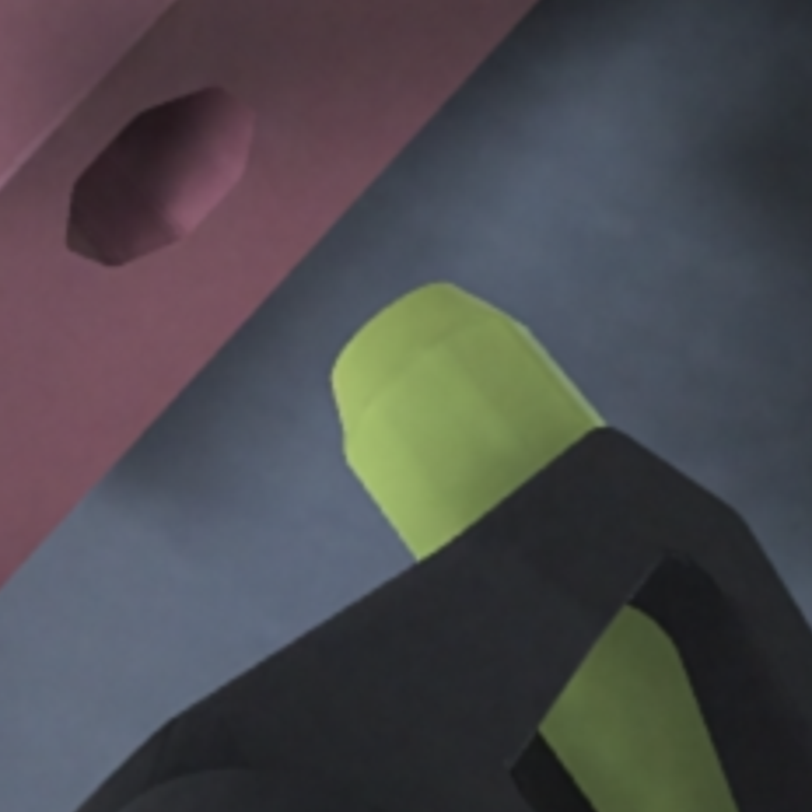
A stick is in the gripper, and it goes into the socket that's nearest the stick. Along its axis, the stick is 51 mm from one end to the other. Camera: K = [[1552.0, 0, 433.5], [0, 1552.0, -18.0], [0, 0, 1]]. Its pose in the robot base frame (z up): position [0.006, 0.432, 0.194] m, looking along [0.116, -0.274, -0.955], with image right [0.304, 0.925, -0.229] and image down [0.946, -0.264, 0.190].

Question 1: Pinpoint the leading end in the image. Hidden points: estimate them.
(393, 334)
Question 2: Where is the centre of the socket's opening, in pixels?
(163, 178)
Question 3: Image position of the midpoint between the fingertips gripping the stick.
(587, 561)
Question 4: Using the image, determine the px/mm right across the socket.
11.7
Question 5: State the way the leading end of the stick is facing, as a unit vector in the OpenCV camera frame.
[-0.59, -0.64, 0.49]
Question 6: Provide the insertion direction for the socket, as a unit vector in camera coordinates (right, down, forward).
[-0.65, -0.56, 0.52]
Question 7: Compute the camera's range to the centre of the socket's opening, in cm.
13.9 cm
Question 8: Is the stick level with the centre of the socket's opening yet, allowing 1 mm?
no
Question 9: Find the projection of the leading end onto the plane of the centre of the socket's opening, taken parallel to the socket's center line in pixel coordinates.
(260, 191)
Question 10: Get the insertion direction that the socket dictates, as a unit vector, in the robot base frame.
[-0.67, -0.59, -0.45]
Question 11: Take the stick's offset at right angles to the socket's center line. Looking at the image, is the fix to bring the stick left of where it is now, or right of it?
The fix is to bring it left.
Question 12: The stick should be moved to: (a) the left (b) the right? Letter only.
a
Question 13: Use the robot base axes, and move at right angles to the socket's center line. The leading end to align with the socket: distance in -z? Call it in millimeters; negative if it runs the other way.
-12.5
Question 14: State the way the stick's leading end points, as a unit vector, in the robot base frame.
[-0.73, -0.51, -0.45]
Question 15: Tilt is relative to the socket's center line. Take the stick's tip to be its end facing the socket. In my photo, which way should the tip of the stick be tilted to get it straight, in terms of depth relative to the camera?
Away from the camera
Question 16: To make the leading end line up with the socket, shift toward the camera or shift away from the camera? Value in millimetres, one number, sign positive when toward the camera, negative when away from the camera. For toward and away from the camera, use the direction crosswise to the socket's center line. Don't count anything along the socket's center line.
13.1
